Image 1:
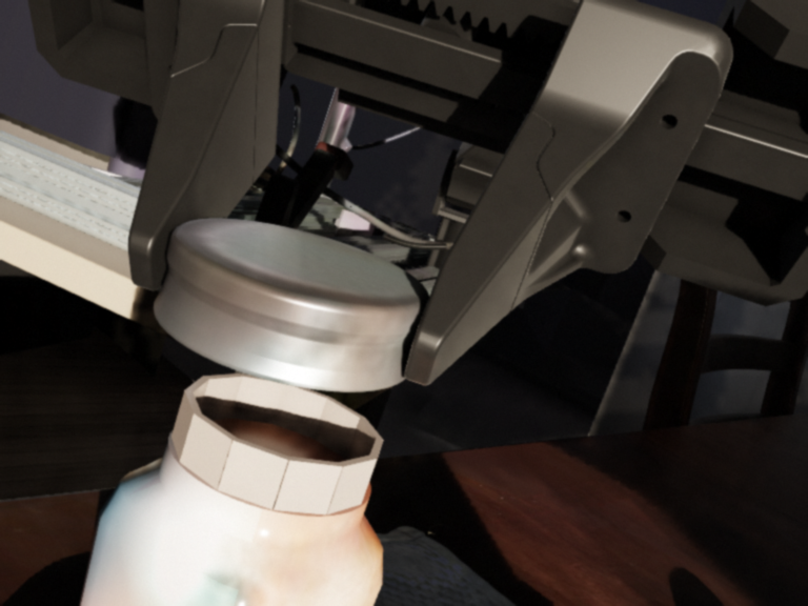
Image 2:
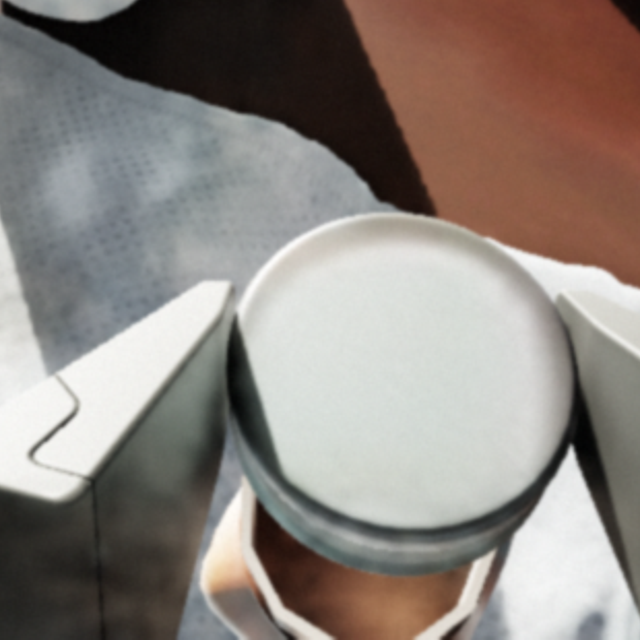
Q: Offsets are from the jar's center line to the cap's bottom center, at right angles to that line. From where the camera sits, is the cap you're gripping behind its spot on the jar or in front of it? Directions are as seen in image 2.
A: Behind
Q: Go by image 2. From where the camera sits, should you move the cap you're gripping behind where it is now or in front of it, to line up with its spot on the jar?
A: In front
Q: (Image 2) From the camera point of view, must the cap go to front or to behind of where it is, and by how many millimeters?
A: To front, 10 mm
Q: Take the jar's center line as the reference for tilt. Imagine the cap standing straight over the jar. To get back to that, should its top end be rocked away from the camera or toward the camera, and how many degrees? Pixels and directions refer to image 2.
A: Toward the camera, 4 degrees.
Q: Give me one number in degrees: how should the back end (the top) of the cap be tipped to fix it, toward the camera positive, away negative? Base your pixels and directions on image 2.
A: +4°
